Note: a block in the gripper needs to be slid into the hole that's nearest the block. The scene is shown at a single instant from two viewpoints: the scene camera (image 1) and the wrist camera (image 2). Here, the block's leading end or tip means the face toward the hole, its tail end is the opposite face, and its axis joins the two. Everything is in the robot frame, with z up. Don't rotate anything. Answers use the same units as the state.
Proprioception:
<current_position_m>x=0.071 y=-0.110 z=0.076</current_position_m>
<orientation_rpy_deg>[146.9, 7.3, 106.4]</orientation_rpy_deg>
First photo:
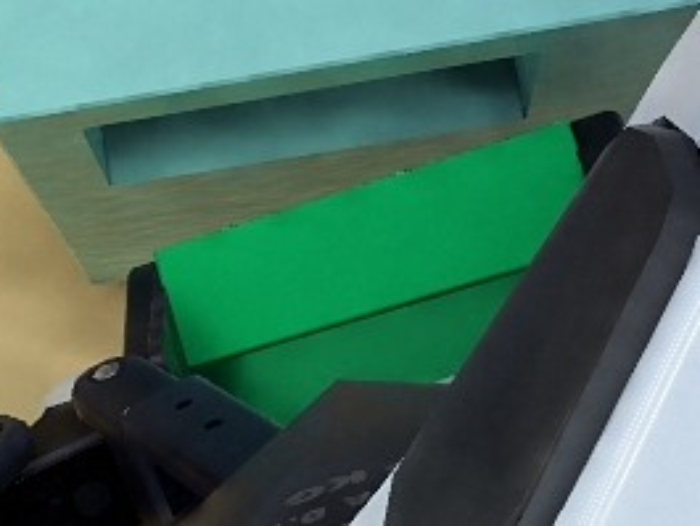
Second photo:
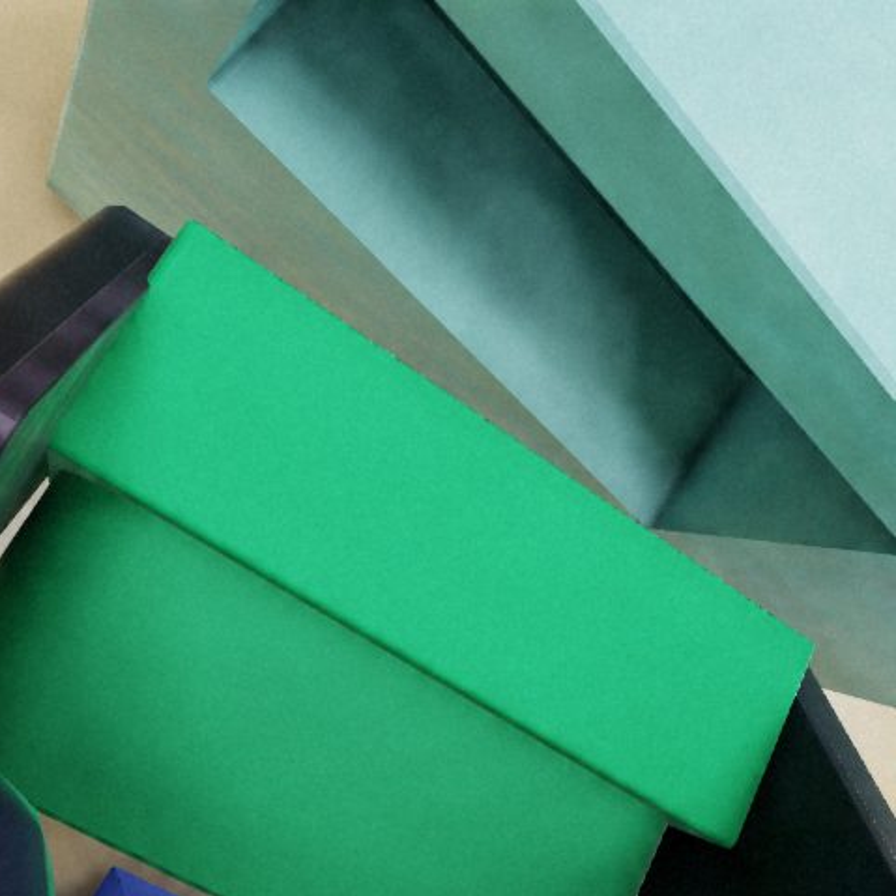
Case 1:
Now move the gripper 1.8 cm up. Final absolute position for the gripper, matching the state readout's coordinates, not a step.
x=0.071 y=-0.110 z=0.094
